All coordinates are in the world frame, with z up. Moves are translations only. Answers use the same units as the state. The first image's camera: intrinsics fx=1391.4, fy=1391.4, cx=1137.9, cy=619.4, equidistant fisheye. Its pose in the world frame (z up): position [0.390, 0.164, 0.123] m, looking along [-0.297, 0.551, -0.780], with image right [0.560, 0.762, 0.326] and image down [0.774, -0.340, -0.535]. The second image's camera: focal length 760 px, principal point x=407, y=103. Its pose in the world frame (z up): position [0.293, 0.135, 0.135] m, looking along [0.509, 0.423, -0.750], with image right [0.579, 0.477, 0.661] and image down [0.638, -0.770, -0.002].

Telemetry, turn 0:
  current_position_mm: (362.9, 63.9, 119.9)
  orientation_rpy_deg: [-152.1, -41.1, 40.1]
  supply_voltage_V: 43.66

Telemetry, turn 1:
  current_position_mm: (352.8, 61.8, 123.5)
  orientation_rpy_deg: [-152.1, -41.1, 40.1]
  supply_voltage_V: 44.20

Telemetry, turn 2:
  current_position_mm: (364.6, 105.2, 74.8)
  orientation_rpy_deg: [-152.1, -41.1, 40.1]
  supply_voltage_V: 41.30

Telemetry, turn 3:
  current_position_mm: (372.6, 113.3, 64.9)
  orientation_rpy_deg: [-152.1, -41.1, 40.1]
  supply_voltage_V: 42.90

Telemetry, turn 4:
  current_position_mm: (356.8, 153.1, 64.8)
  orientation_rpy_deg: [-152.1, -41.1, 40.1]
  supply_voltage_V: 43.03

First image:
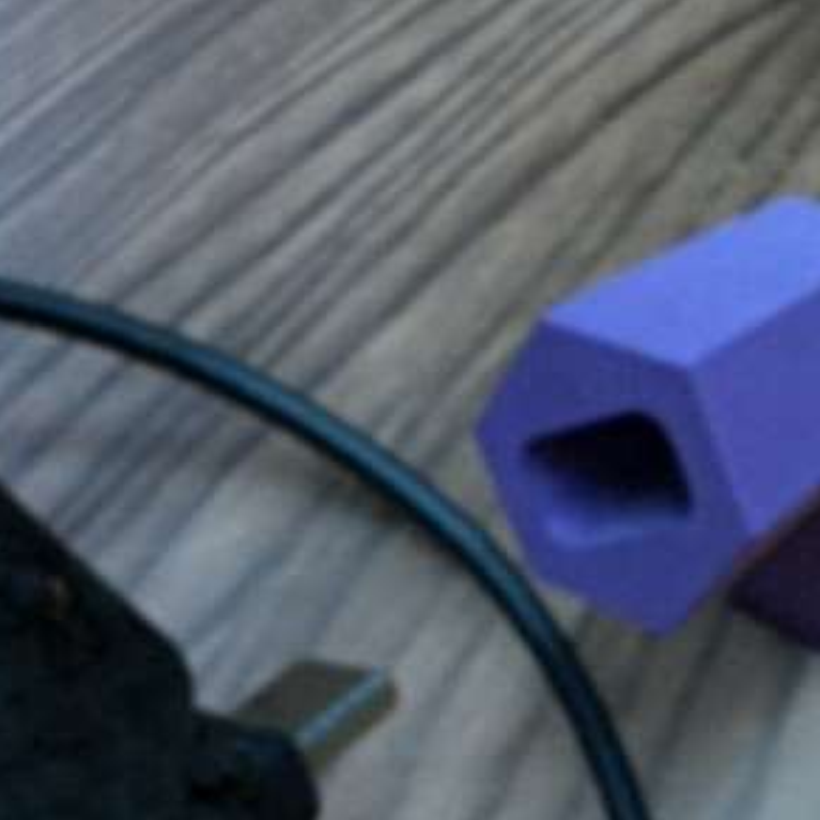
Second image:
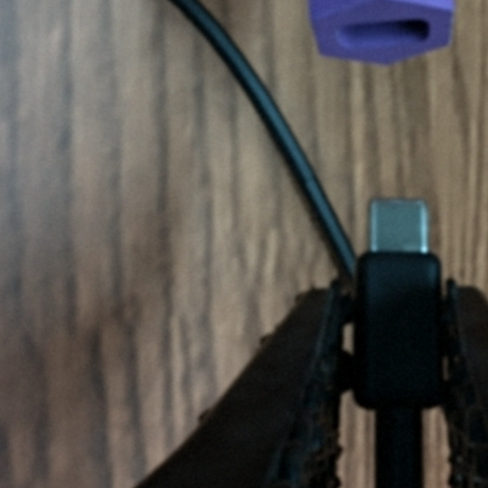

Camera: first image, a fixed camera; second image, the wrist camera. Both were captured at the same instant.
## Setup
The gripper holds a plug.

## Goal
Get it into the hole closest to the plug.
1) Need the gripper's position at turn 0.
(362.9, 63.9, 119.9)

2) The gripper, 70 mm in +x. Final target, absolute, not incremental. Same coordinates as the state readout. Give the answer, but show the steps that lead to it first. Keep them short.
Now at (356.8, 153.1, 64.8)
Move by (70.0, 0.0, 0.0)
x: 356.8 + 70.0 = 426.8
y: 153.1 + 0.0 = 153.1
z: 64.8 + 0.0 = 64.8
=> (426.8, 153.1, 64.8)

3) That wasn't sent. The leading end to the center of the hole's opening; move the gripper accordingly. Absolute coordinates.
(345.3, 172.7, 57.6)

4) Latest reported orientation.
[-152.1, -41.1, 40.1]
